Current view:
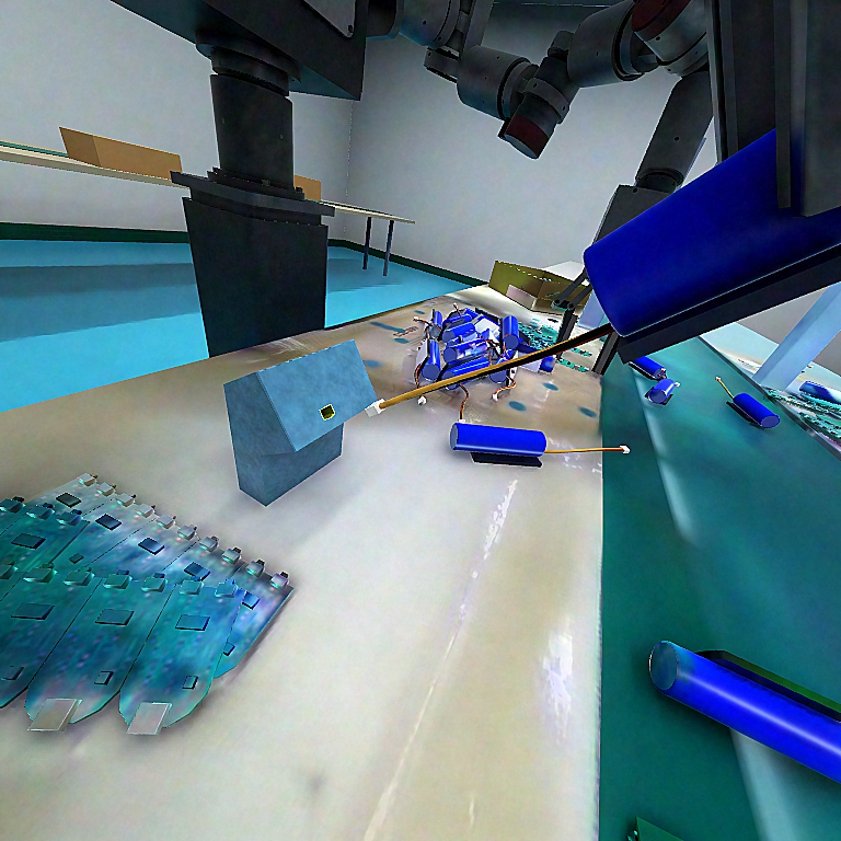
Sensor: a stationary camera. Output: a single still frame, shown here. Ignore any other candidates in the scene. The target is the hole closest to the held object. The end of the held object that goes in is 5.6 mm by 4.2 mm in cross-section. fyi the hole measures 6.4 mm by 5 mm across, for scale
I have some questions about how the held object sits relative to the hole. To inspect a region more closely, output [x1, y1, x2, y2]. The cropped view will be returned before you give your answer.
[260, 270, 480, 490]
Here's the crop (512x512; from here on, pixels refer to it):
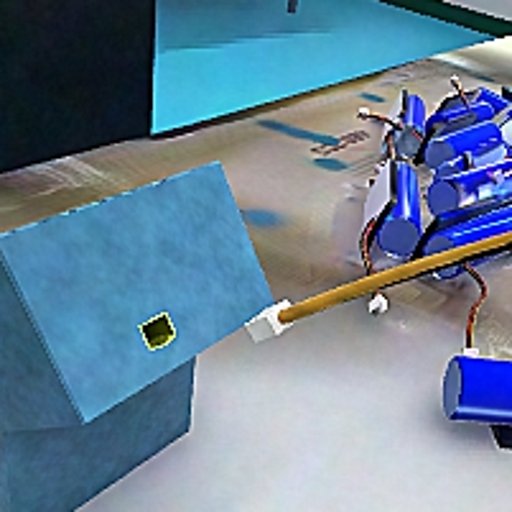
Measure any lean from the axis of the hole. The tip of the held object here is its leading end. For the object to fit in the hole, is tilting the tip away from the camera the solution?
No
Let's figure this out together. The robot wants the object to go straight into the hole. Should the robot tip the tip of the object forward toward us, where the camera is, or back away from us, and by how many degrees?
Forward toward us, 4 degrees.
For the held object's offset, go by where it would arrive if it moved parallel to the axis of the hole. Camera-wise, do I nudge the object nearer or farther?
farther
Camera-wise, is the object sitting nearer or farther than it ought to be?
nearer
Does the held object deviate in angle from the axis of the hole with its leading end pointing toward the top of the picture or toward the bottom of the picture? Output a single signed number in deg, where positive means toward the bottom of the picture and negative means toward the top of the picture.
13
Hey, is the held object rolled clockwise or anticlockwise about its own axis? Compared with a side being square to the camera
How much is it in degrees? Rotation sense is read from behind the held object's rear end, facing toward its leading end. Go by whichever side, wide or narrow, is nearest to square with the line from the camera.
anticlockwise, 7°
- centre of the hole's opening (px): x=158, y=332
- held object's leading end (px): x=261, y=326
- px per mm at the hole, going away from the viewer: 4.3
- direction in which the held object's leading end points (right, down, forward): [-0.70, 0.30, 0.65]
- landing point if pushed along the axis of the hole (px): x=126, y=350
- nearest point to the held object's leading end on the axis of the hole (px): x=291, y=306
